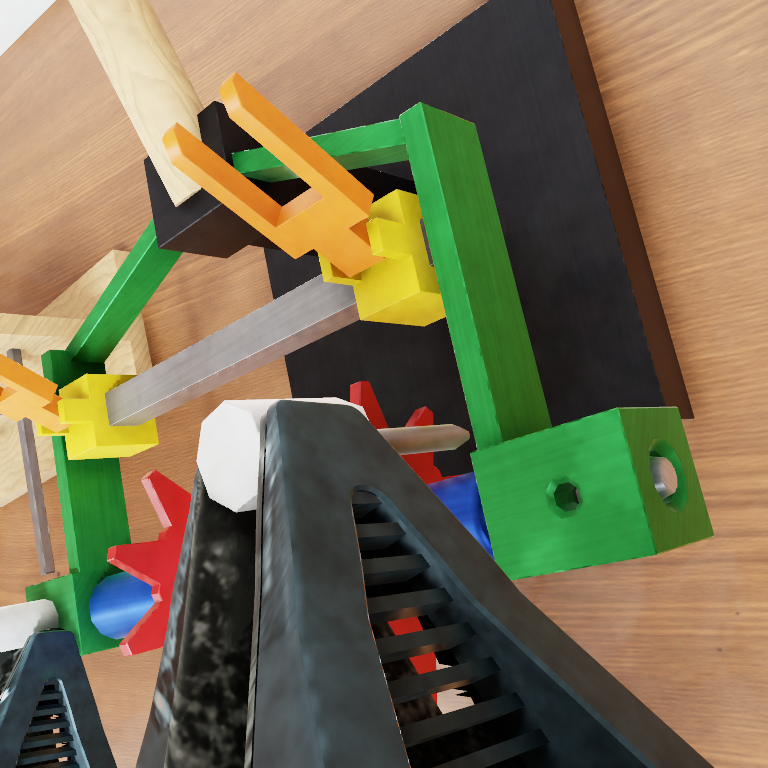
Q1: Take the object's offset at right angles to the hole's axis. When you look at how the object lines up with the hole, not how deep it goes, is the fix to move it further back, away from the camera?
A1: No

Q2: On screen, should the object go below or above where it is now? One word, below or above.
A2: below
